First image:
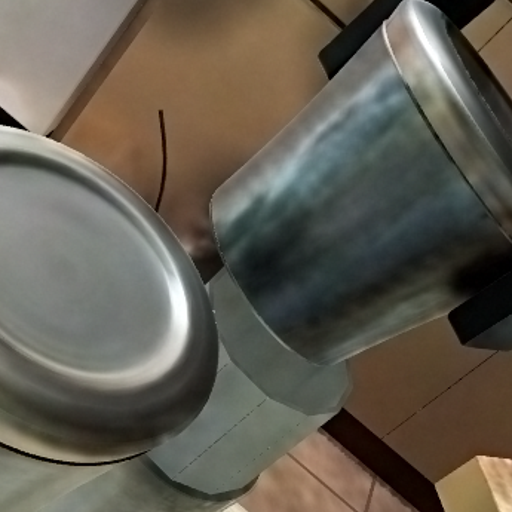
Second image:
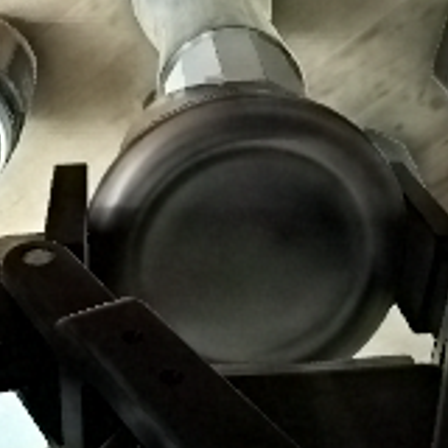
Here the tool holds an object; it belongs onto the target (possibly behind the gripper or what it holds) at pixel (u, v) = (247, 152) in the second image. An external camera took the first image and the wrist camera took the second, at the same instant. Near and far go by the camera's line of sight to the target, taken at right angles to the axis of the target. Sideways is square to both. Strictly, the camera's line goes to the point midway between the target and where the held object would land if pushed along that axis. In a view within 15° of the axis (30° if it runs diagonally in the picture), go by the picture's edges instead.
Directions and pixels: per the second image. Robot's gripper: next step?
Tilt the object's back end 6° to the left and 12° away from the viewer, pivoting on its leading end. Shift the object 12 mm to the right. Then push it straight on.
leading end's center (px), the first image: (278, 274)
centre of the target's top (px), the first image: (282, 335)
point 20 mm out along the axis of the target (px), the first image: (339, 284)
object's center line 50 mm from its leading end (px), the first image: (464, 151)
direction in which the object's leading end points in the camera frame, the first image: [-0.76, 0.51, 0.41]
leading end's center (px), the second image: (207, 174)
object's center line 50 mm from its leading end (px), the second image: (243, 244)
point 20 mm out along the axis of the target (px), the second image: (257, 189)
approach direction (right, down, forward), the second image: [0.05, -0.52, 0.85]
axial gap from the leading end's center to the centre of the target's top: 8 mm
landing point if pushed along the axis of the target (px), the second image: (205, 159)
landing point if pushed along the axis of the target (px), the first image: (256, 295)
